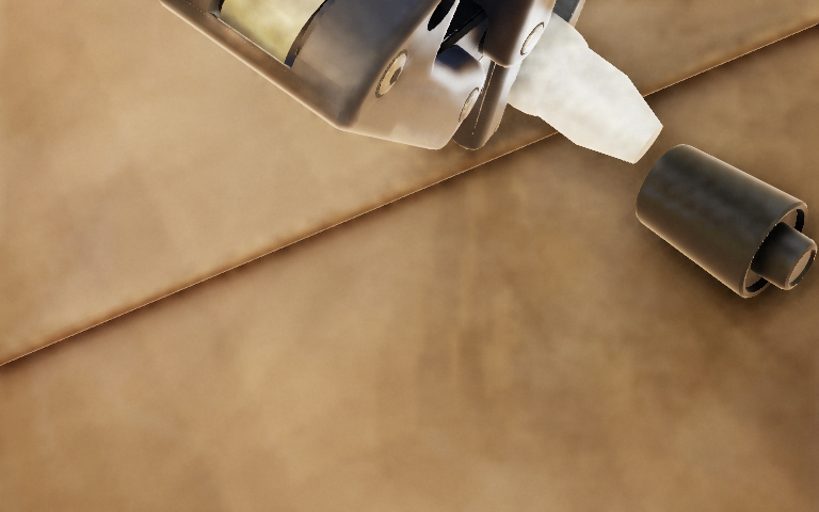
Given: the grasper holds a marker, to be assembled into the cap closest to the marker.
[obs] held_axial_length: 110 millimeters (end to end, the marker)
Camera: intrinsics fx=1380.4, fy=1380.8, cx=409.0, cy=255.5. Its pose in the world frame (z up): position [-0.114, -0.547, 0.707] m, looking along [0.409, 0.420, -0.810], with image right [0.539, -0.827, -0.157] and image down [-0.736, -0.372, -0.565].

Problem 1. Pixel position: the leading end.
(648, 144)

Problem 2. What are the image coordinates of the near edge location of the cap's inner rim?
(649, 174)

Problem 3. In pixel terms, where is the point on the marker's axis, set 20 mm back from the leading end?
(555, 76)

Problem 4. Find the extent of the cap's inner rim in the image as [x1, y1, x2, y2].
[636, 145, 691, 220]

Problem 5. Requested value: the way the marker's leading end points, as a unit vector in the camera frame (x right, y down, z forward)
[0.77, 0.61, -0.21]

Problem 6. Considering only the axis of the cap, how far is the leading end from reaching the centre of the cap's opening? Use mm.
5.1 mm

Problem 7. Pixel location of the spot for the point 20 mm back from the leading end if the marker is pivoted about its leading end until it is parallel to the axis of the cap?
(559, 91)

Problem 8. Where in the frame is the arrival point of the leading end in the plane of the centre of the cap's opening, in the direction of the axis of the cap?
(671, 158)

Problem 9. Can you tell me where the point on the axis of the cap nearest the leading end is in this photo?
(640, 169)

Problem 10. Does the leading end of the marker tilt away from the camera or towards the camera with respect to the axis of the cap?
away

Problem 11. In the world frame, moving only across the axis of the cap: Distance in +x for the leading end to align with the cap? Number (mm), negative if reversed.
-2.0

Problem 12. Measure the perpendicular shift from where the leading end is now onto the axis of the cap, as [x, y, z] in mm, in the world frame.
[-2.0, 0.4, -4.6]

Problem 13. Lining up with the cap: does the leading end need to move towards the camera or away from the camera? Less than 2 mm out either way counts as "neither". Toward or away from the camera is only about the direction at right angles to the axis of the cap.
away

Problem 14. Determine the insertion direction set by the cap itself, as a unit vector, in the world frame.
[-0.20, -0.98, 0.00]

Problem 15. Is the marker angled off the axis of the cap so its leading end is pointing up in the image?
no

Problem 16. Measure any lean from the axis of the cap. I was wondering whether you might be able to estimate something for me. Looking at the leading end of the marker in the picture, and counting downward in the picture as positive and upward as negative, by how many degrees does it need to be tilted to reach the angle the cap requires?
-5°
